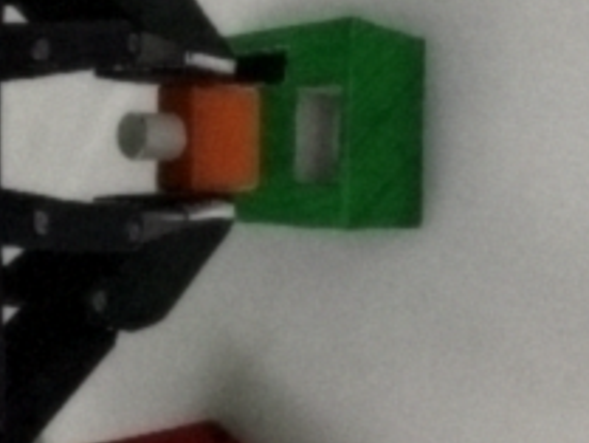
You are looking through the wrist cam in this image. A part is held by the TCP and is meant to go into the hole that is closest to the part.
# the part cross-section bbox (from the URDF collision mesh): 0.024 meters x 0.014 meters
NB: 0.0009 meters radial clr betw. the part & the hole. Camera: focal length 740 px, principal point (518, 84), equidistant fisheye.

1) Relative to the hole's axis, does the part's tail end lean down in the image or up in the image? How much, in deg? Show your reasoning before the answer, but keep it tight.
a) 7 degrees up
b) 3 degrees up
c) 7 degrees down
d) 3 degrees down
Leading end at (242, 138)
30 mm back along its center line: (151, 136)
If it were straight, that would be at (141, 127)
The difference has a component of 7.6 px down in the image
At about 4.72 px/mm, that's 7.6 / 4.72 = 1.6 mm
Its tail end leans asin(1.6 / 30) = 3° that way, so its leading end points up in the image
So: d
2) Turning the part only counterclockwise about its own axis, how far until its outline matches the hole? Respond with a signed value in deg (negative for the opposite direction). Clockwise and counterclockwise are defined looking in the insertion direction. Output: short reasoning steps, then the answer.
Across its leading end, its midline runs from (242, 185) to (243, 90)
Matched to the hole, that would run from (243, 185) to (242, 90)
So it's rolled about 1° clockwise
So: 1
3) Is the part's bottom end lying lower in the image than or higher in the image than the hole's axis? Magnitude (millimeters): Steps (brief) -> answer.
Leading end at (242, 138), hole at (315, 134)
Gap along the axis ≈ 26.2 mm
Pushed straight in, it lands at (315, 145)
Its miss has a component of 11.2 px down in the image
Scale that way ≈ 3.72 px/mm
Offset = 11.2 / 3.72 = 3.0 mm
So: Lower, 3.0 mm
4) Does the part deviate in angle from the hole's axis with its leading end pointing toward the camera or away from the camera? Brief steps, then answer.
Leading end at (242, 138)
30 mm back along its center line: (151, 136)
If it were straight, that would be at (141, 127)
The difference has a component of 10.1 px toward the camera
At about 2.51 px/mm, that's 10.1 / 2.51 = 4.0 mm
Its tail end leans asin(4.0 / 30) = 8° that way, so its leading end points away from the camera
So: Away
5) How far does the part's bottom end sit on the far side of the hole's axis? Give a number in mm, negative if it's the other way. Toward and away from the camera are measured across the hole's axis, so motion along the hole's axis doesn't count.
-0.4
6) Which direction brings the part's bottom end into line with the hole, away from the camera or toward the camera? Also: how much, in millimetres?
Away, 0.4 mm
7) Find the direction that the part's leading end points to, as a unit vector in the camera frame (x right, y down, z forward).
[0.34, 0.07, 0.94]
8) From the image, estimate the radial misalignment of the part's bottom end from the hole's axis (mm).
3.0 mm
